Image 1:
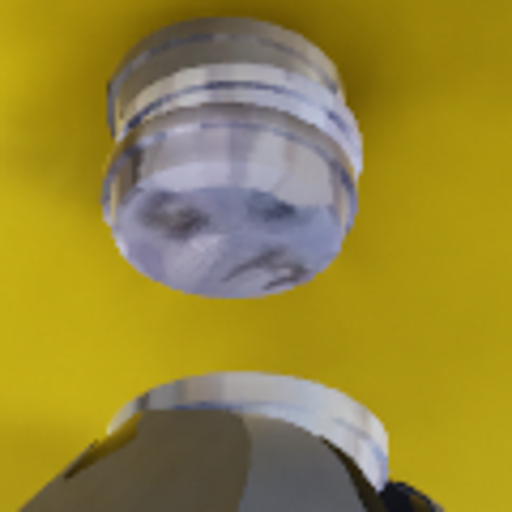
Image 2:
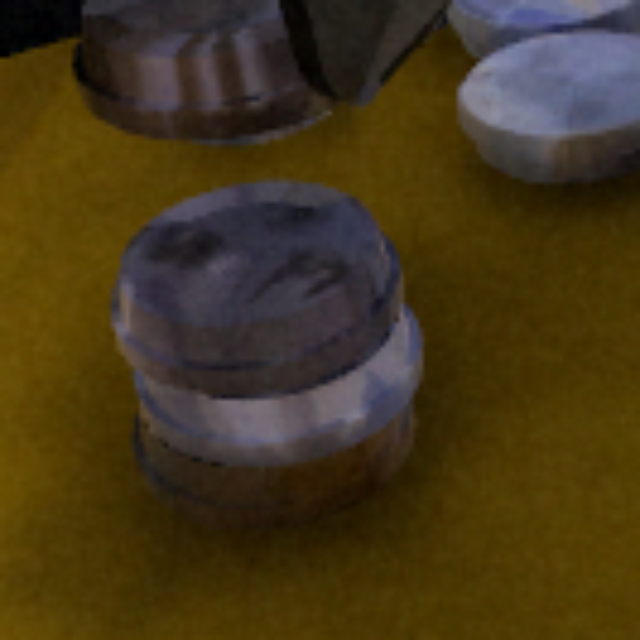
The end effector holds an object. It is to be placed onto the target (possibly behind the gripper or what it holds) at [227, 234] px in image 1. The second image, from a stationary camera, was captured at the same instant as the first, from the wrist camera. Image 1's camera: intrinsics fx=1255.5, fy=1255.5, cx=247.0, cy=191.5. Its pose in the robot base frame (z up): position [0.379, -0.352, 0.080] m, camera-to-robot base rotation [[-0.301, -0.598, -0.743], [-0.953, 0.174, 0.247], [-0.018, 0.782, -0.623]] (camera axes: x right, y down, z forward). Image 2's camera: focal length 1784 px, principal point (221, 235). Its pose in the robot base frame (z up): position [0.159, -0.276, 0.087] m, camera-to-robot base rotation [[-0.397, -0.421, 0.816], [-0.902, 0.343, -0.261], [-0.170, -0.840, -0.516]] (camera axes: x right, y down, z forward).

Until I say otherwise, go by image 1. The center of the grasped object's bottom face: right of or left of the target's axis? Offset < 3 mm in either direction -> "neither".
neither

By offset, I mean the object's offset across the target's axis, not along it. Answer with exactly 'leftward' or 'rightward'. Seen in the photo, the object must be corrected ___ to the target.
leftward
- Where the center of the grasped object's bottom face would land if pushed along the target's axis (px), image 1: (250, 264)
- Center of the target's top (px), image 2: (247, 248)
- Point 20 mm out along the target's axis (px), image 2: (207, 43)

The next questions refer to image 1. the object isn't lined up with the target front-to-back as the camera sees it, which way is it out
back, away from the camera

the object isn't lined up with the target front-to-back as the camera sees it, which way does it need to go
forward, toward the camera
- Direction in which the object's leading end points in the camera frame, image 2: [0.18, 0.84, 0.51]
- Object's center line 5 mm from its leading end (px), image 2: (229, 6)
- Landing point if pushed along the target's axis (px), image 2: (280, 273)
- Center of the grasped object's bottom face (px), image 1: (246, 441)

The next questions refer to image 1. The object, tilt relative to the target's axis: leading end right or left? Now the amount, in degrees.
Right, 1°

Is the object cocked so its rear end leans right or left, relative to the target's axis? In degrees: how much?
Left, 1°
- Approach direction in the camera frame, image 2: [0.17, 0.84, 0.52]
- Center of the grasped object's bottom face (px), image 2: (241, 63)
